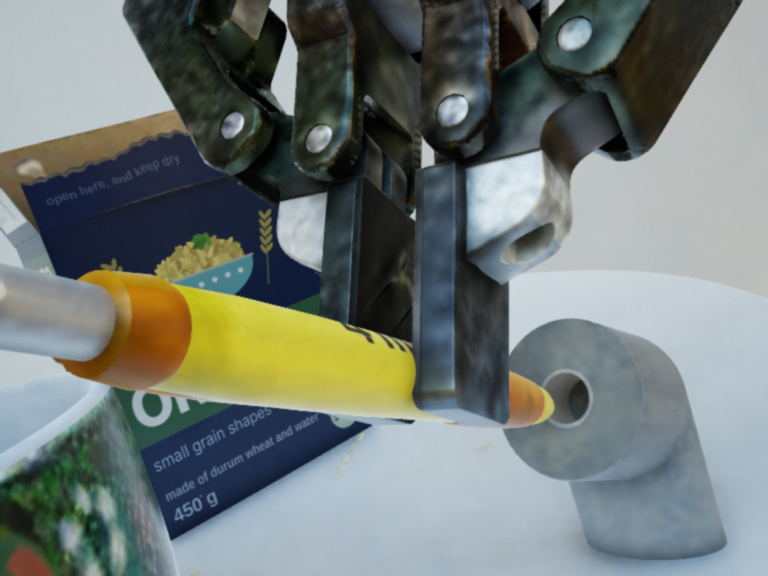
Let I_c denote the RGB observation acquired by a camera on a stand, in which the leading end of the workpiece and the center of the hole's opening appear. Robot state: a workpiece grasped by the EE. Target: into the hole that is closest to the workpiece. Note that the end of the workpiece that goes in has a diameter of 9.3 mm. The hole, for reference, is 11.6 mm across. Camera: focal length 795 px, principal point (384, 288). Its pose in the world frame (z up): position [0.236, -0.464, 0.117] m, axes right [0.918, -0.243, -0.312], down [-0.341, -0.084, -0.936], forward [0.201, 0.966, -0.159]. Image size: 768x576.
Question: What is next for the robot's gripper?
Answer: Tilt the workpiece's tail end 11° away from the viewer, pivoting on its leading end. Move the workpiece 3 mm toward the top of the picture and 2 mm toward the viewer. Then guide it straight in.

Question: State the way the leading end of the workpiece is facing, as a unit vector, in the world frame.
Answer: [0.55, 0.70, -0.46]

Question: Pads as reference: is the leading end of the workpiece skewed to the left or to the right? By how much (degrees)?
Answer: 0°

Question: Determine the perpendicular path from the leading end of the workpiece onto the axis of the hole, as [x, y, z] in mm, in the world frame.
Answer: [2.4, -1.4, 1.8]
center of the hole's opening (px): (565, 398)
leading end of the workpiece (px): (543, 406)
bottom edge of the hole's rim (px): (562, 423)
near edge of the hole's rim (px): (589, 401)
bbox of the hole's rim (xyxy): [542, 372, 589, 424]
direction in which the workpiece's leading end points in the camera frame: [0.48, 0.18, 0.86]
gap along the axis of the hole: 6 mm
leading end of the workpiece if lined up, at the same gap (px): (553, 396)
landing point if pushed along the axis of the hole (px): (555, 408)
